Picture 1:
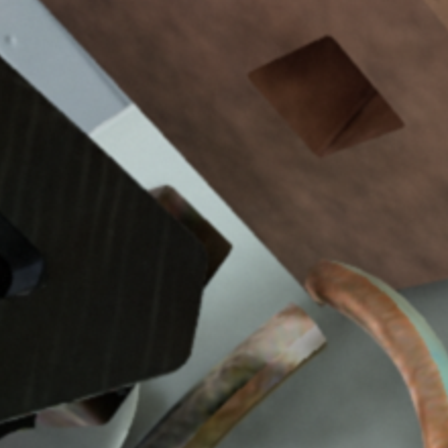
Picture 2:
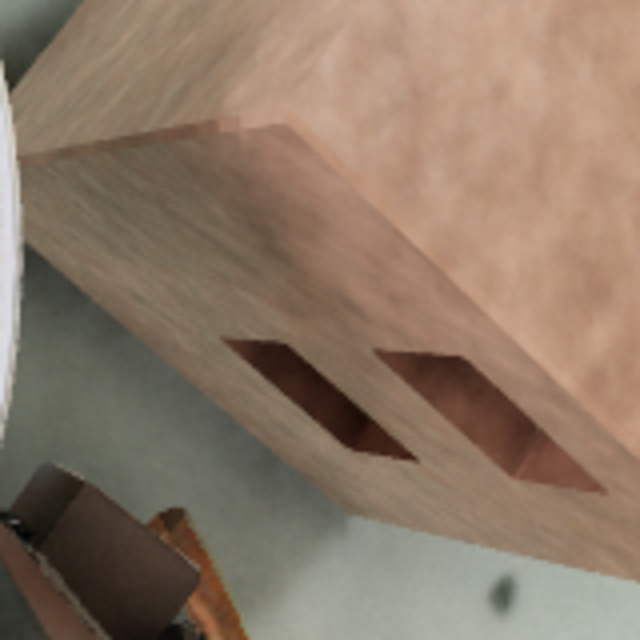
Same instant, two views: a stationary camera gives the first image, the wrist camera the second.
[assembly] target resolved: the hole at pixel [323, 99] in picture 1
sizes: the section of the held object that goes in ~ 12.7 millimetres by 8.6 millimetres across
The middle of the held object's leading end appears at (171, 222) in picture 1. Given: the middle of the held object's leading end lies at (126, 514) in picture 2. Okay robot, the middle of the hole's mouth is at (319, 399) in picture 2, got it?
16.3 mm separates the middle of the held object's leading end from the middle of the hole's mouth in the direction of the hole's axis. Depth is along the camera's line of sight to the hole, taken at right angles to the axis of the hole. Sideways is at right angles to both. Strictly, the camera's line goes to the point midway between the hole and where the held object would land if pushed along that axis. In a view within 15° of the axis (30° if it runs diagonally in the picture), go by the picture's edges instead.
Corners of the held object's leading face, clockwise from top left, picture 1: (106, 199), (171, 180), (238, 245), (171, 260)

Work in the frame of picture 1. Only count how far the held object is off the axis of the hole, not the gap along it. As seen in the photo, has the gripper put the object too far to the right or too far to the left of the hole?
It has put it too far to the left.

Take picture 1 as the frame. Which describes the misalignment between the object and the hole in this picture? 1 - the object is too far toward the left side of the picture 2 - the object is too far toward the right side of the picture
1
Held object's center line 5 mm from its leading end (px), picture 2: (84, 569)
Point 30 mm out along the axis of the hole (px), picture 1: (121, 324)

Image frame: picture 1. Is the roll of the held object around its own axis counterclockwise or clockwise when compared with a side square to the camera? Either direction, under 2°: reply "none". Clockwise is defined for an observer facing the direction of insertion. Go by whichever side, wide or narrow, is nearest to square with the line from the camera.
Clockwise

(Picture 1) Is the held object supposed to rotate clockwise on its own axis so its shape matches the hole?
No

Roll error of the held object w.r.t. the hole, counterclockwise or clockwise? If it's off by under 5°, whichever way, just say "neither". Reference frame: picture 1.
neither
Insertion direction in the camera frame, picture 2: [0.56, -0.77, 0.30]
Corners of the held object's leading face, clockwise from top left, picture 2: (45, 454), (87, 478), (209, 574), (161, 546)

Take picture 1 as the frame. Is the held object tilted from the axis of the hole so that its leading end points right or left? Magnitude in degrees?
4° left

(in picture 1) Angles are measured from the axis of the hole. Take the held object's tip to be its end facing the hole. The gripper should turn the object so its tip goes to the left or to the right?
So the tip goes to the right.
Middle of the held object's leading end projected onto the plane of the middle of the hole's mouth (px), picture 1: (273, 111)
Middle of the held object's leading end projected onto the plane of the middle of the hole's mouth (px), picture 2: (251, 336)

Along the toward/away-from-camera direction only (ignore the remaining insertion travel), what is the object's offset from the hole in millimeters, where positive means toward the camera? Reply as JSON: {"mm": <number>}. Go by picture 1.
{"mm": -7.6}

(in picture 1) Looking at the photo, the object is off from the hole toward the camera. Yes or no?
No
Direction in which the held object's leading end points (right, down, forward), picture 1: [0.43, -0.72, 0.55]
